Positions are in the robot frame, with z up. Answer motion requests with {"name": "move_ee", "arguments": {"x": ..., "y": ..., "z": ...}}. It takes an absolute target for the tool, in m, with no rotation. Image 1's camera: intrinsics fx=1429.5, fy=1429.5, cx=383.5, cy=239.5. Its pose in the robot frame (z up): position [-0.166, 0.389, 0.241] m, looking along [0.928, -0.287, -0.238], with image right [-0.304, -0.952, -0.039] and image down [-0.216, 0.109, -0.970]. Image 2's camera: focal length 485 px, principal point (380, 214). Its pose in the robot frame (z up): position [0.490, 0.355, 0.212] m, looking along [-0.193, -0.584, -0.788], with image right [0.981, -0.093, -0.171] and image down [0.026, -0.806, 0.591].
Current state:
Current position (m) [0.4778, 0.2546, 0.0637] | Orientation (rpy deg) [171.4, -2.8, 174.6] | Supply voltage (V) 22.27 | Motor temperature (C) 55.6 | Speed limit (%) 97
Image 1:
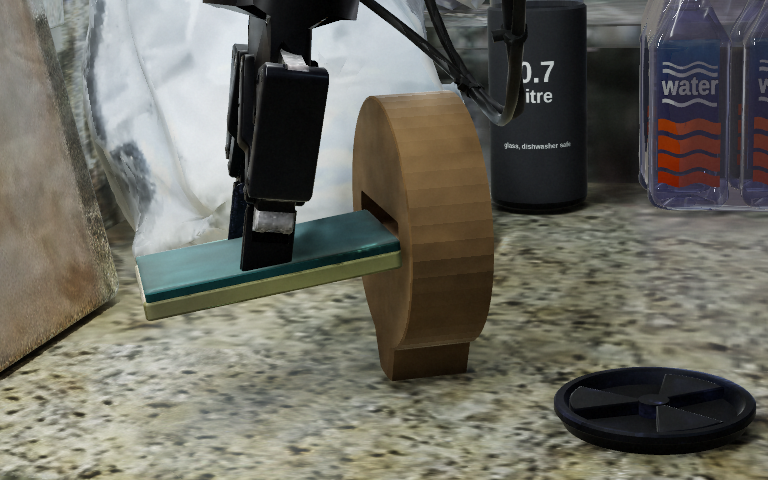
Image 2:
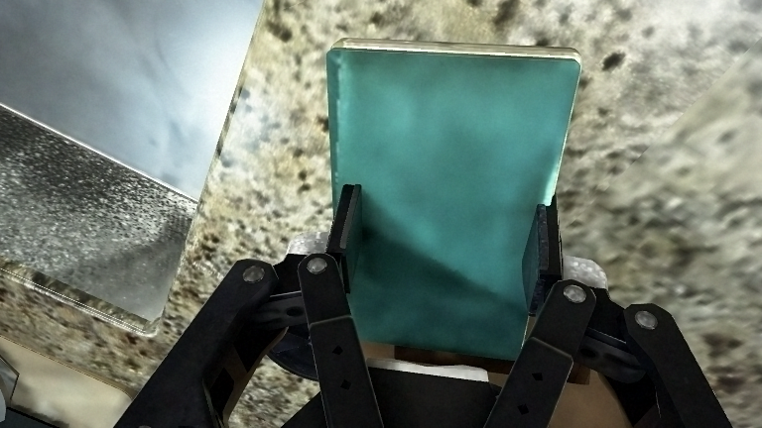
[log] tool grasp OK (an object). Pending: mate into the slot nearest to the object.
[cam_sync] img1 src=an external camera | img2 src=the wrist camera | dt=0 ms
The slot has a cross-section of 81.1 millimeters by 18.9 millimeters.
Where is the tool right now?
[0.4778, 0.2546, 0.0637]
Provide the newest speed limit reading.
97%
